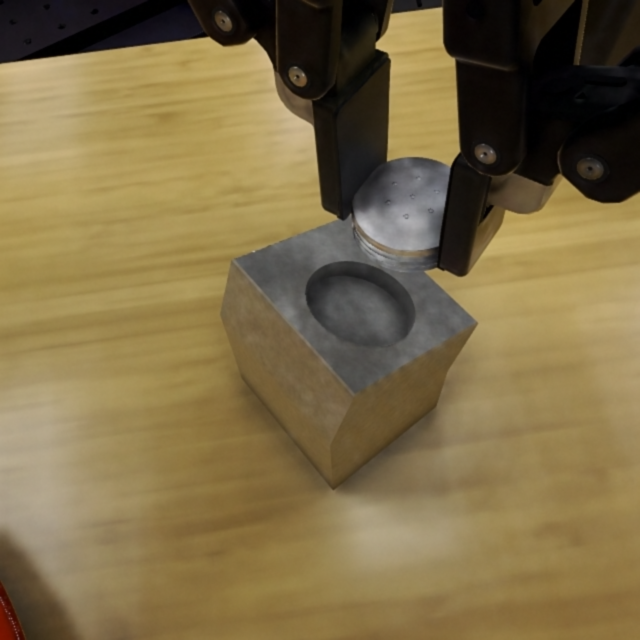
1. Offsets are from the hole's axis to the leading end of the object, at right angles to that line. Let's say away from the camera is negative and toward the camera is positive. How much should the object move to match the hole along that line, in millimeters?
+4.2 mm
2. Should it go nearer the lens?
Yes
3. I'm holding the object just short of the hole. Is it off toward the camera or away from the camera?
It's off away from the camera.
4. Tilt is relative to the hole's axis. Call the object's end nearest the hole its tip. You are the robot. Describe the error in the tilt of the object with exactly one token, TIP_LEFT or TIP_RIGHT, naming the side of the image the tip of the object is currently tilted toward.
TIP_RIGHT
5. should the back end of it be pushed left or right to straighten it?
right
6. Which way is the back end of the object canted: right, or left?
It's canted left.
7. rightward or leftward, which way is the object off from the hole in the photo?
rightward
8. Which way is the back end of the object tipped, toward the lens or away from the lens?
Toward the lens
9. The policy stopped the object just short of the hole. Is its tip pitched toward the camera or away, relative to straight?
Its tip is pitched away from the camera.
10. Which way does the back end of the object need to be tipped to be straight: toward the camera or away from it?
The back end needs to be tipped away from the camera.
